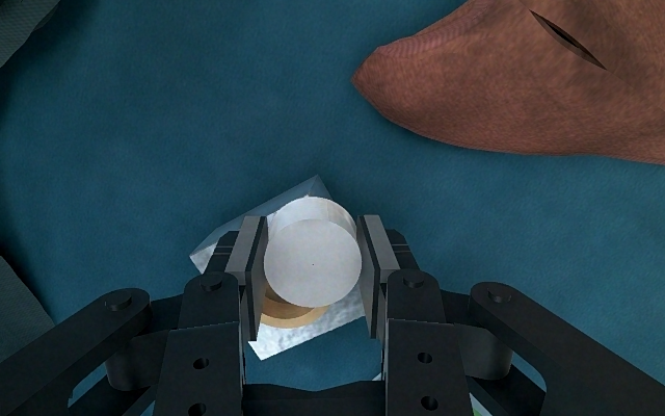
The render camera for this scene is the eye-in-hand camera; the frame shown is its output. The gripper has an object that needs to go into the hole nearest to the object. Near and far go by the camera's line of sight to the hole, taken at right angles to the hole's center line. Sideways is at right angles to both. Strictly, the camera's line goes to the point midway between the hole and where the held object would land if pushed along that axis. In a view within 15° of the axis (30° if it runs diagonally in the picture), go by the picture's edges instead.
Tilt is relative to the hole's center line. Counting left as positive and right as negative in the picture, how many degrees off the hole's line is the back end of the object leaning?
-7°
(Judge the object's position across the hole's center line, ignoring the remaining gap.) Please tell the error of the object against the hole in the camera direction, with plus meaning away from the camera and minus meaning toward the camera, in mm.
-20.2 mm
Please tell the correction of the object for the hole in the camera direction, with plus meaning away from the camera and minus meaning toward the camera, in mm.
+20.2 mm
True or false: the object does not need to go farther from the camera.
False
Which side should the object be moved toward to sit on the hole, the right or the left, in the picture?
left
